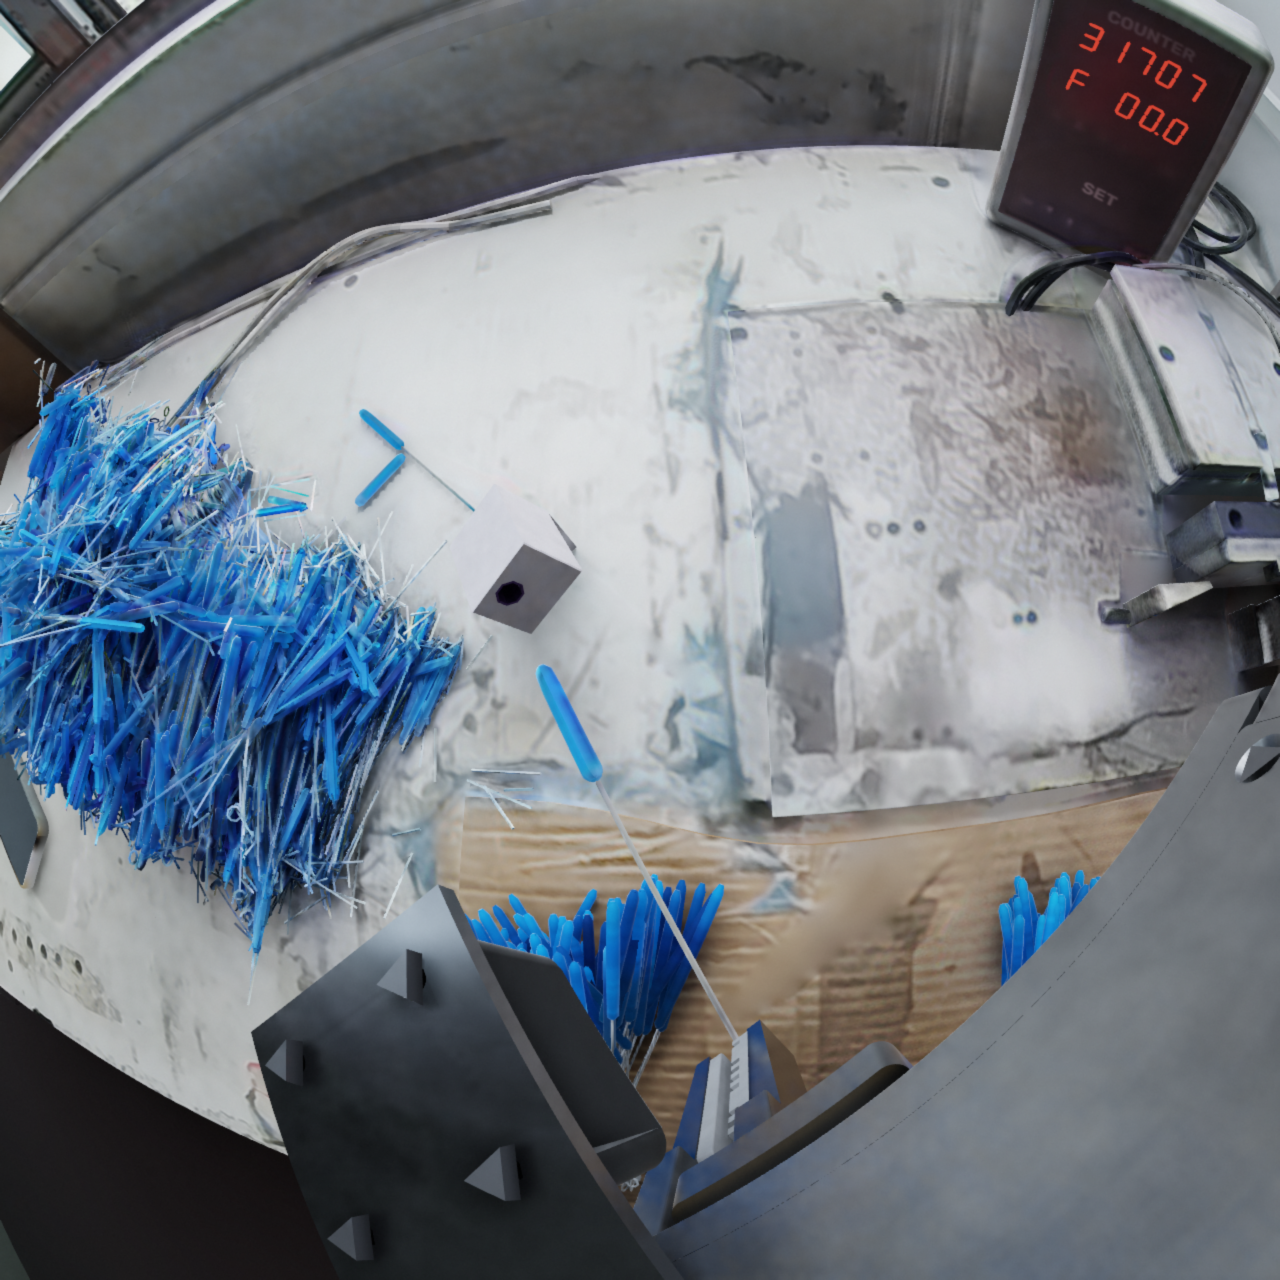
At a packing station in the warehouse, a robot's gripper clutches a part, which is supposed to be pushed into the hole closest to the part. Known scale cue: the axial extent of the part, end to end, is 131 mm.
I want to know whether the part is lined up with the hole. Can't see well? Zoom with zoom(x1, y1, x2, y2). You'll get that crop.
zoom(430, 540, 620, 730)
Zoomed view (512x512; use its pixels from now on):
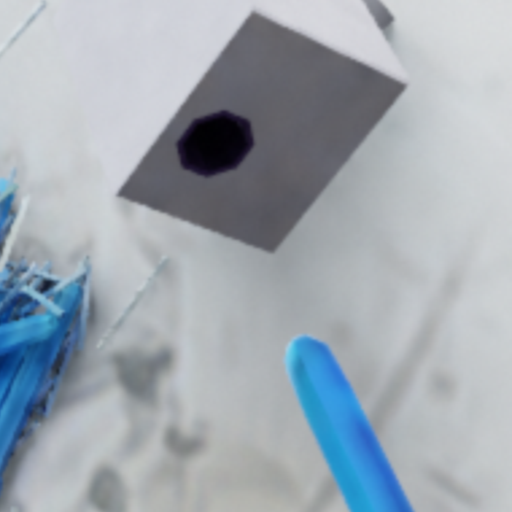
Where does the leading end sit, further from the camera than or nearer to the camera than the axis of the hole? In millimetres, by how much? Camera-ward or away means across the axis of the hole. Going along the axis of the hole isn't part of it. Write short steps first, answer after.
Leading end at (300, 343), hole at (215, 144)
Gap along the axis ≈ 29.5 mm
Pushed straight in, it lands at (229, 184)
Its miss has a component of 42.9 px further from the camera
Scale that way ≈ 5.98 px/mm
Offset = 42.9 / 5.98 = 7.2 mm
So: Further, 7.2 mm
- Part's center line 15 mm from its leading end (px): (345, 437)
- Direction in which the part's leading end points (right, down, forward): [-0.42, -0.65, 0.63]
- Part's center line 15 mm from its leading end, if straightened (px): (342, 437)
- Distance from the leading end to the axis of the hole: 7.2 mm
